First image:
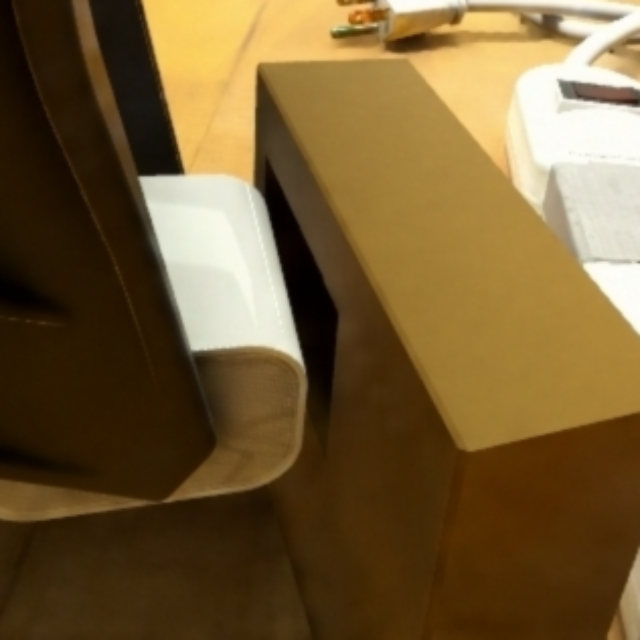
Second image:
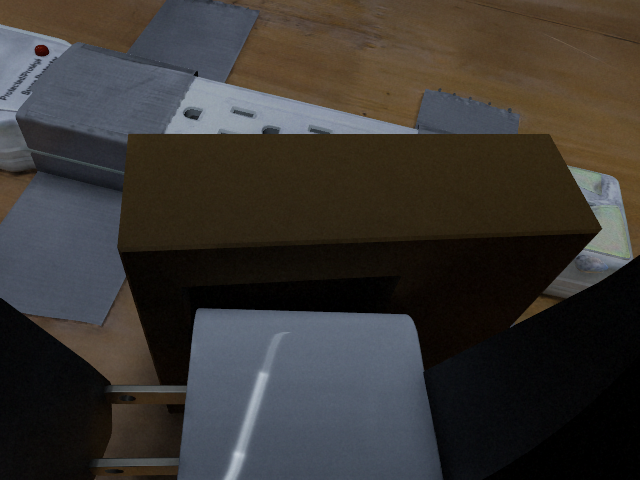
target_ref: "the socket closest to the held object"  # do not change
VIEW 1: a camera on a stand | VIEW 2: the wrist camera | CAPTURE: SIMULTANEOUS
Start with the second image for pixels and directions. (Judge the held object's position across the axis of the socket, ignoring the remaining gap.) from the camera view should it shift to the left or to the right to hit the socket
to the left
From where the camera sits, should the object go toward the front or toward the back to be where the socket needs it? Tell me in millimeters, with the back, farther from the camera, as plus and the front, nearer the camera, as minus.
-2.2 mm
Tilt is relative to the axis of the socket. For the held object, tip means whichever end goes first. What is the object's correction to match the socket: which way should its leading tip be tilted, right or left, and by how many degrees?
Left, 5 degrees
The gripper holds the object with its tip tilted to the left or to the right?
The tip is tilted to the right.
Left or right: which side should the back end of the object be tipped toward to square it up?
Right
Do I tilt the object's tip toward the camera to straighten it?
Yes.
